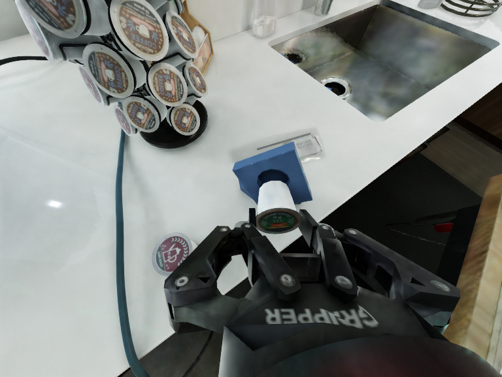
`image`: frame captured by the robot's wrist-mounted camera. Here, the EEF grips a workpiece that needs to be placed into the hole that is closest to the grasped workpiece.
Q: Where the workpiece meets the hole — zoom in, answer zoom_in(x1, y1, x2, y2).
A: zoom_in(220, 150, 320, 250)
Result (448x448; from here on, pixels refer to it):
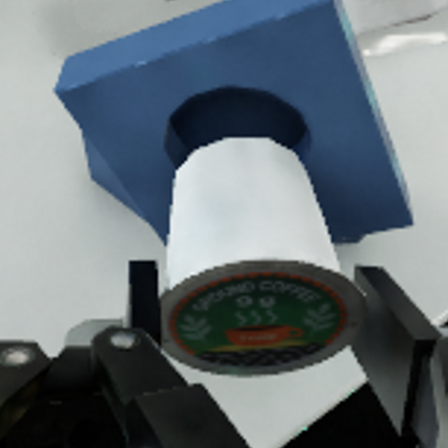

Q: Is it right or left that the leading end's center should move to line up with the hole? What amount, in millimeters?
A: left, 1.6 mm

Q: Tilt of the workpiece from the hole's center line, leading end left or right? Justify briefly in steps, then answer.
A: Leading end at (239, 183)
30 mm back along its center line: (250, 270)
If it were straight, that would be at (233, 269)
The difference has a component of 17.0 px right
At about 4.05 px/mm, that's 17.0 / 4.05 = 4.2 mm
Its tail end leans asin(4.2 / 30) = 8° that way, so its leading end points left
Answer: left

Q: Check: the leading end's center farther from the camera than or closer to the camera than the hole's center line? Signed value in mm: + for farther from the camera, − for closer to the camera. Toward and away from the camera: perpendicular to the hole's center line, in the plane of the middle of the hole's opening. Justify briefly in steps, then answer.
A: Leading end at (239, 183), hole at (236, 144)
Gap along the axis ≈ 3.0 mm
Pushed straight in, it lands at (239, 175)
Its miss has a component of 30.9 px farther from the camera
Scale that way ≈ 2.58 px/mm
Offset = 30.9 / 2.58 = 12.0 mm
Answer: 12.0
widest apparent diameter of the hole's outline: 148 px
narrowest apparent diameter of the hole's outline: 106 px
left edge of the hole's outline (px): (162, 139)
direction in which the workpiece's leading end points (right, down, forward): [0.01, -0.72, 0.70]
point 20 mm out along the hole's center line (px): (231, 198)
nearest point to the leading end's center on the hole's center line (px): (235, 152)
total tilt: 8 degrees
